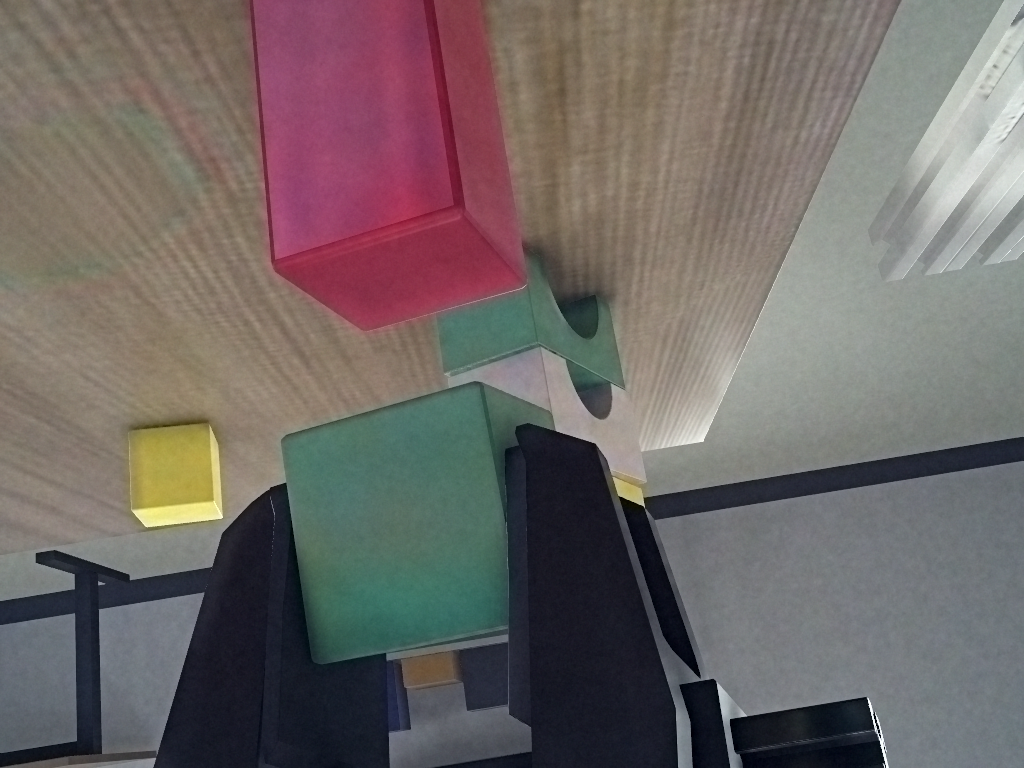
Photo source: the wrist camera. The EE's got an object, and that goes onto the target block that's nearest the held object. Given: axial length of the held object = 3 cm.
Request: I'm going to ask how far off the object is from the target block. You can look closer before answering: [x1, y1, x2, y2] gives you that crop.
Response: [60, 20, 670, 630]
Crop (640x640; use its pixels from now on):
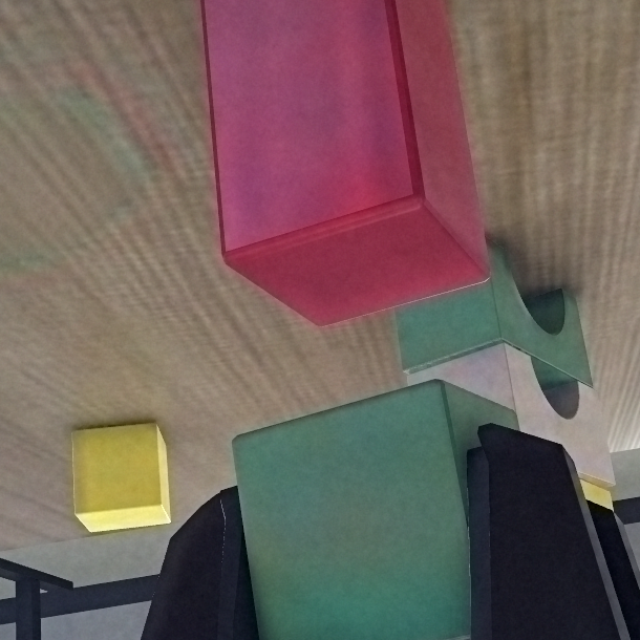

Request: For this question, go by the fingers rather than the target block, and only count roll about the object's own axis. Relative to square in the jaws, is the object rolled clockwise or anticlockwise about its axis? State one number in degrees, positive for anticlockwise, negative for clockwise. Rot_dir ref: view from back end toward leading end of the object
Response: 0

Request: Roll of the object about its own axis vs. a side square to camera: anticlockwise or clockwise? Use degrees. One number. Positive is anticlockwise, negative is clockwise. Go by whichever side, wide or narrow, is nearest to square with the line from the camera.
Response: 23

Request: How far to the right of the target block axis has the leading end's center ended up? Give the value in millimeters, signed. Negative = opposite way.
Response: -0.4

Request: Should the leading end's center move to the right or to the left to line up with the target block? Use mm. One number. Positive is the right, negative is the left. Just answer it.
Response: 0.4

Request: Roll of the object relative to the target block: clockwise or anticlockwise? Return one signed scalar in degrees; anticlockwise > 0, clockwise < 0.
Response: 3

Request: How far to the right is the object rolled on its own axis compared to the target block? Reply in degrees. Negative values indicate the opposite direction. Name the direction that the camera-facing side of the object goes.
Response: -3

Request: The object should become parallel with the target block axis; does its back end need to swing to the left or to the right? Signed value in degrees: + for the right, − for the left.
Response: -3

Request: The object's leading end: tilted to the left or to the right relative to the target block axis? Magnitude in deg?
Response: 3 degrees left

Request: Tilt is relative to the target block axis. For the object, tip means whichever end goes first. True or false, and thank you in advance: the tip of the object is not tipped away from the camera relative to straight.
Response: True

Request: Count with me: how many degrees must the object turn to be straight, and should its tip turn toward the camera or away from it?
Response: 5 degrees, away from the camera.

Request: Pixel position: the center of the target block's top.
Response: [365, 274]

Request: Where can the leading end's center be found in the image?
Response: [381, 421]

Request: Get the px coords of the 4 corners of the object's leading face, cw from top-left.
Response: [226, 435], [439, 374], [517, 408], [336, 457]

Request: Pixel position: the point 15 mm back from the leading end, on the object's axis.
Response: [401, 532]

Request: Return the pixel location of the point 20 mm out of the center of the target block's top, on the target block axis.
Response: [382, 409]

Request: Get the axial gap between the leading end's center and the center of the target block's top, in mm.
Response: 21.7

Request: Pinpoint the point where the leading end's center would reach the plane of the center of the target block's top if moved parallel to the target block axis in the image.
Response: [362, 274]

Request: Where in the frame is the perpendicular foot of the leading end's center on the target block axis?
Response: [384, 420]
